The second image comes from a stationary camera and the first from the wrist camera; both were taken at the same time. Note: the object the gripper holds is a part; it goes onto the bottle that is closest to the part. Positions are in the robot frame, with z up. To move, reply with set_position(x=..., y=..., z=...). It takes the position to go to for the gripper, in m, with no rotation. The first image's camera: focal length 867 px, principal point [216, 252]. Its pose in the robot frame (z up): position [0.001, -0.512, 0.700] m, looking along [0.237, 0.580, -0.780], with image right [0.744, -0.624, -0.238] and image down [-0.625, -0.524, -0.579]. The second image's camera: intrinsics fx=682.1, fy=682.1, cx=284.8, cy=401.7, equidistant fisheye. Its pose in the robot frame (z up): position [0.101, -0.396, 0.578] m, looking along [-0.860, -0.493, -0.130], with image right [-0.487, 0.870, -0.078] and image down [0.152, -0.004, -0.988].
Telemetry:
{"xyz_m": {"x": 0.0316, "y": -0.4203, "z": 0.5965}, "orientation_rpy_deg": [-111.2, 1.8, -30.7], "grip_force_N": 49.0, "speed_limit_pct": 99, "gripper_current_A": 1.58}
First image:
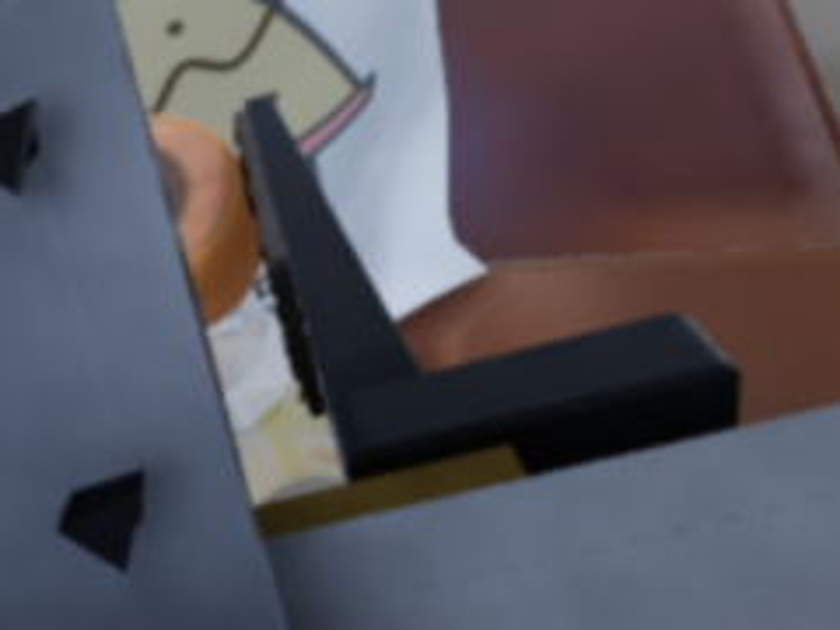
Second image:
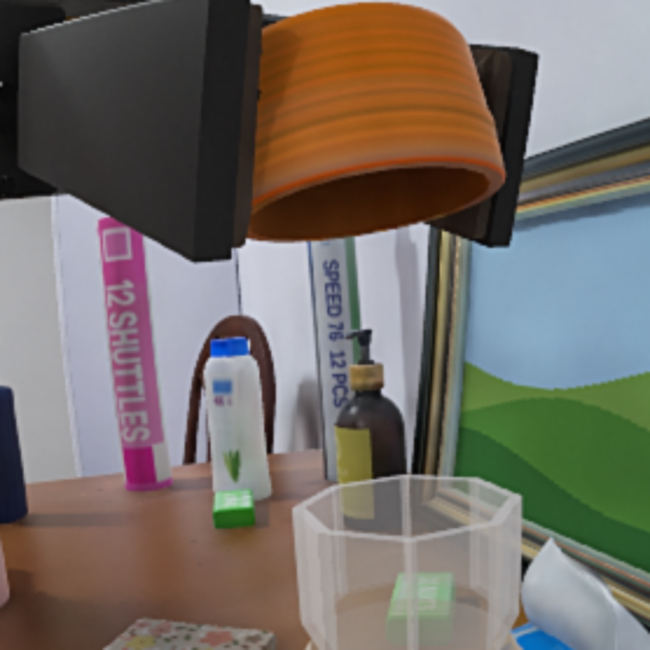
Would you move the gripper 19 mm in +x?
set_position(x=0.0506, y=-0.4203, z=0.5965)
